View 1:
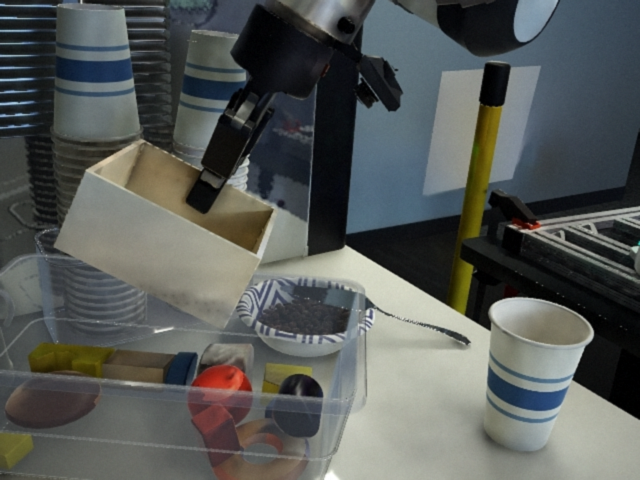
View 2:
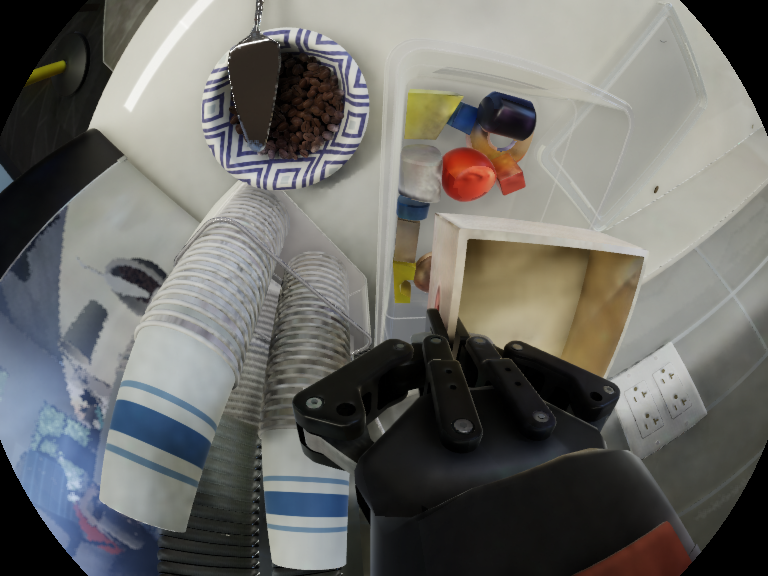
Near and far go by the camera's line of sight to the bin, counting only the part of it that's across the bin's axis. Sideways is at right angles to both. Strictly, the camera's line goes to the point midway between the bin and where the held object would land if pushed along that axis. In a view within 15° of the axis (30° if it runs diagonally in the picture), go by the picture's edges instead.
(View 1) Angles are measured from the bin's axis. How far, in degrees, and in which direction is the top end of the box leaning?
24° to the right
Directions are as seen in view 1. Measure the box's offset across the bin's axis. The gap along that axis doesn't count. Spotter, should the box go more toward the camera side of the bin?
Yes
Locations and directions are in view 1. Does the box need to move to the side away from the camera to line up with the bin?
No
